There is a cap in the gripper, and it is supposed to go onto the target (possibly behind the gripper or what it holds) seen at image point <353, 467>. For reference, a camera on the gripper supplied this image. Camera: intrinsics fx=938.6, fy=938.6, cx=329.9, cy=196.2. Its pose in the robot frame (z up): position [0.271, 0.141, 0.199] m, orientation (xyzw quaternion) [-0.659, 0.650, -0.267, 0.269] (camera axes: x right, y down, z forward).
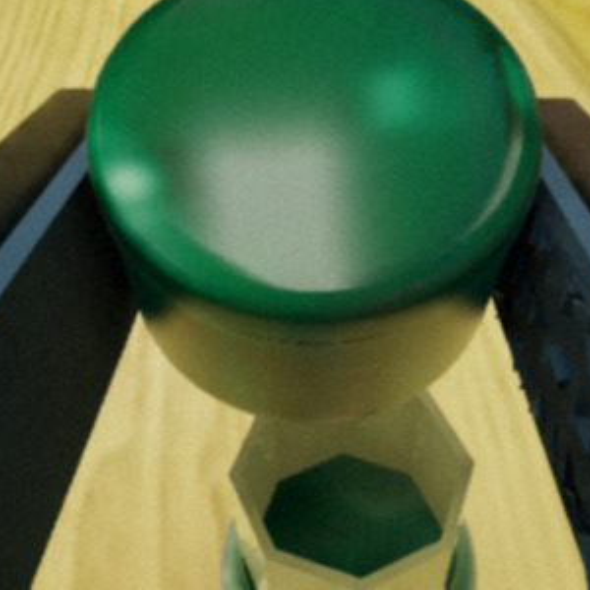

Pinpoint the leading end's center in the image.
[313, 252]
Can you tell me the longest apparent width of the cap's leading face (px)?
358 px
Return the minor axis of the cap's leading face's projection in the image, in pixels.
312 px
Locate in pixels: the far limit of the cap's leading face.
[317, 111]
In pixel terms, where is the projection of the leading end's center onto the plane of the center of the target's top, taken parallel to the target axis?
[316, 431]
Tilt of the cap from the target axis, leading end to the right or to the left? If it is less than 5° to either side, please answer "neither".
neither
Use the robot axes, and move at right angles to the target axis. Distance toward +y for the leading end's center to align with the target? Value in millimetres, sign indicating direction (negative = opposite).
-4
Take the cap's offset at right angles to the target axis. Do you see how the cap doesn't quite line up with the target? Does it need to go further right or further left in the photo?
It needs to go further right.
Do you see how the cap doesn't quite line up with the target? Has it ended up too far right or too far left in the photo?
It's ended up too far left.
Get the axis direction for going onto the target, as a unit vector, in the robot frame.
[0.00, 0.00, -1.00]
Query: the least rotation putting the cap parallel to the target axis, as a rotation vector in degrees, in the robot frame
[-1, 12, 0]
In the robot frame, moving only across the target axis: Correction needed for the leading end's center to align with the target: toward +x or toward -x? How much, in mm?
-x, 5 mm
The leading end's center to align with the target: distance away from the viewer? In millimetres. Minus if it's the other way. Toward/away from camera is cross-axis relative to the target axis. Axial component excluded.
-5
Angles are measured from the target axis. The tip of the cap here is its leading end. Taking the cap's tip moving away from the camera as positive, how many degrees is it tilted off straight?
11.8°
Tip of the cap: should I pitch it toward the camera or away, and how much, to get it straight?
Toward, 11.8°
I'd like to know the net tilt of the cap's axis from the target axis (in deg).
11.9°
